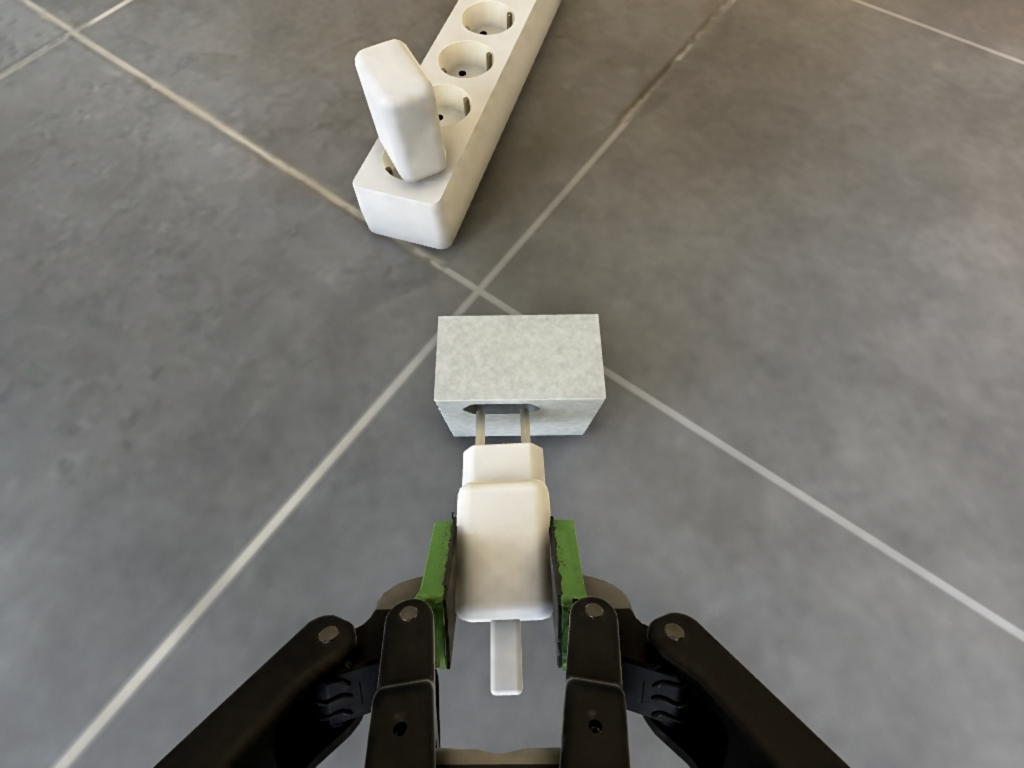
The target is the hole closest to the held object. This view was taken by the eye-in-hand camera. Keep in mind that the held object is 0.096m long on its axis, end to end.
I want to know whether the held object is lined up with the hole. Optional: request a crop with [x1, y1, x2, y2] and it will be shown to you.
[280, 350, 650, 720]
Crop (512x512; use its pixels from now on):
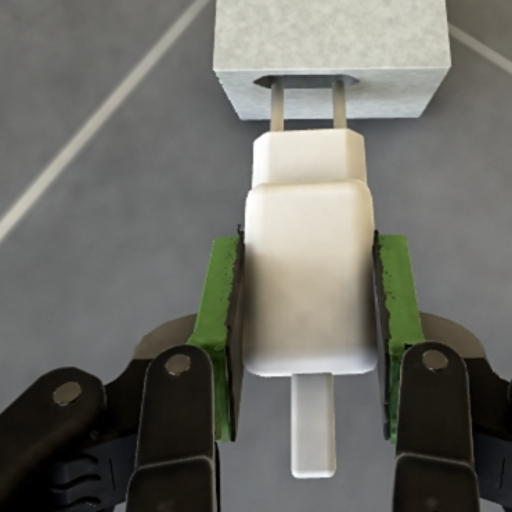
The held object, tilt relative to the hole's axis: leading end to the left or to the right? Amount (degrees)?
Left, 1°
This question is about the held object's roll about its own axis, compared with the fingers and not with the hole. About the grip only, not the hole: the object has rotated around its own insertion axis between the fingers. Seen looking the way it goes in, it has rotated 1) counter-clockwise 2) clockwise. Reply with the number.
1
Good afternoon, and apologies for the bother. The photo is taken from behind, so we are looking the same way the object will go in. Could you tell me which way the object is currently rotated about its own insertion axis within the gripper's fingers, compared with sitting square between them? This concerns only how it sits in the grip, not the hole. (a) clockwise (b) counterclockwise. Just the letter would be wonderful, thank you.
b
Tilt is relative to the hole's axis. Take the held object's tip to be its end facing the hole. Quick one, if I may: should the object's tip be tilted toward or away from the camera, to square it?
Toward
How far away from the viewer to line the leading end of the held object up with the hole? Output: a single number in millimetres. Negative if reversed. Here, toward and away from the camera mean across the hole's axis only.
0
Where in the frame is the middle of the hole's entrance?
(306, 81)
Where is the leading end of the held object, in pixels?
(307, 84)
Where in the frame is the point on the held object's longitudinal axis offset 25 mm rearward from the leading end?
(309, 163)
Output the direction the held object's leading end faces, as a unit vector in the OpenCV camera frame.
[-0.03, -0.85, 0.53]
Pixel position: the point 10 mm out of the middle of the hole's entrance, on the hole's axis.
(306, 114)
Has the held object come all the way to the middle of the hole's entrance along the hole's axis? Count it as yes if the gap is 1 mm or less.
Yes
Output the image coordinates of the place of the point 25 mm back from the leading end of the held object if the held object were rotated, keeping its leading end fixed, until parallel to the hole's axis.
(308, 168)
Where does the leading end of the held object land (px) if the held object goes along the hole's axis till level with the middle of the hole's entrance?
(307, 82)
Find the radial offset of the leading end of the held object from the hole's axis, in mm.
0 mm
